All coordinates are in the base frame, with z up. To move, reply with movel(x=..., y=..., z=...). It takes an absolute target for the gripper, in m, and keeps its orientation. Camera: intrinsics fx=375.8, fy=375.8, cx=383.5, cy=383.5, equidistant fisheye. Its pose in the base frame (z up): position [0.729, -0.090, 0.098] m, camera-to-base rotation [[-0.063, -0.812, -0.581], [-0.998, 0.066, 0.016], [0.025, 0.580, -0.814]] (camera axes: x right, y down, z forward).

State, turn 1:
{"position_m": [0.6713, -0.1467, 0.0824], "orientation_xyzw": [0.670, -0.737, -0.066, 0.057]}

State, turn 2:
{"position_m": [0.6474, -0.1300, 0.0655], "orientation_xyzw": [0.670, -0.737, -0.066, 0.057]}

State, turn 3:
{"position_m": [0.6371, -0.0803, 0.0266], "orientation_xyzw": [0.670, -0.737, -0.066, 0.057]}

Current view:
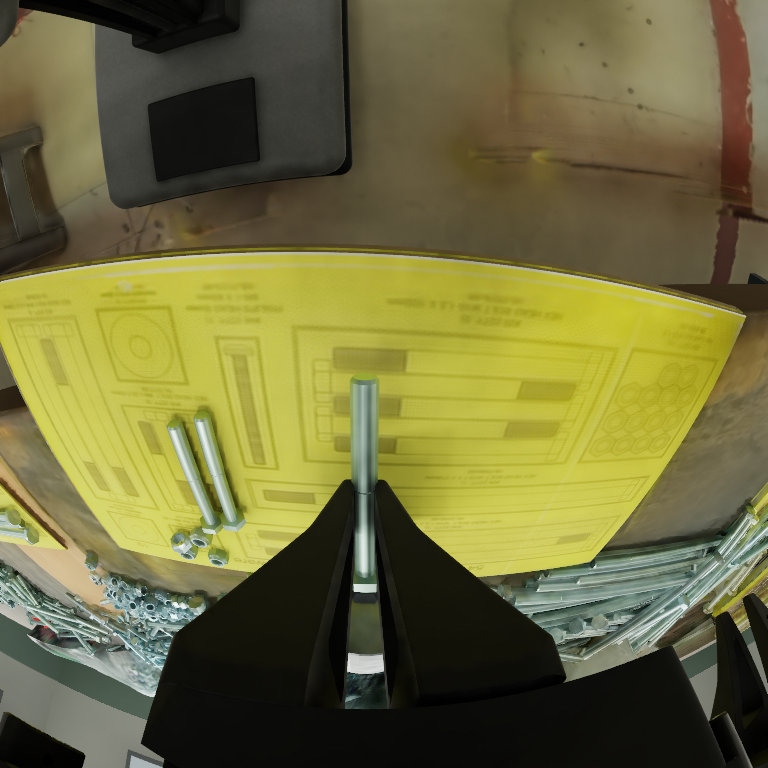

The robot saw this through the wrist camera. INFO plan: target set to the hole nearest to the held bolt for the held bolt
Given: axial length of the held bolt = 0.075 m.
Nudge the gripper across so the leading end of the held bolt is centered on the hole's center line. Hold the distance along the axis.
movel(x=0.6371, y=-0.0804, z=0.0212)
